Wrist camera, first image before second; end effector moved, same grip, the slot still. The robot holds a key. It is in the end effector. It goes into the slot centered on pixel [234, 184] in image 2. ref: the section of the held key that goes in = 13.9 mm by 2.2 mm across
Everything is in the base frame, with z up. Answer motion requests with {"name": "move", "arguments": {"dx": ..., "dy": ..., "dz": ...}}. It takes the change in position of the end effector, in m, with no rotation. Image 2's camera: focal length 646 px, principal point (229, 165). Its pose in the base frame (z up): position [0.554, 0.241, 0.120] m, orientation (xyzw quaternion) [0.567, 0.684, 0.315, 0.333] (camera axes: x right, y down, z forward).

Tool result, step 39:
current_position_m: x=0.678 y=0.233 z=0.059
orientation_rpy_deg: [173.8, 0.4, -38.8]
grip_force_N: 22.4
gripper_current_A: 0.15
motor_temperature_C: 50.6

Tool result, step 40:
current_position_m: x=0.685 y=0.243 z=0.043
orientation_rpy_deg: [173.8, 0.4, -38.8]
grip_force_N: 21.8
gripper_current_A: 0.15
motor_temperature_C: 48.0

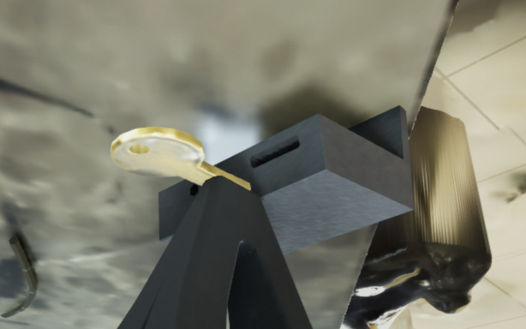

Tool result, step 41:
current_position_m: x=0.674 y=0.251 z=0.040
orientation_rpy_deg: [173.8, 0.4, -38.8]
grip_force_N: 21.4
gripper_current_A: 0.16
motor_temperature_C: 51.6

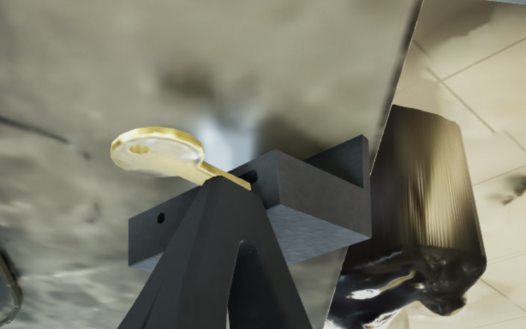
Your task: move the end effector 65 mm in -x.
{"name": "move", "arguments": {"dx": -0.065, "dy": 0.000, "dz": 0.000}}
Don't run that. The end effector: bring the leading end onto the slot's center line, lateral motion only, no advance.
{"name": "move", "arguments": {"dx": 0.004, "dy": -0.005, "dz": -0.005}}
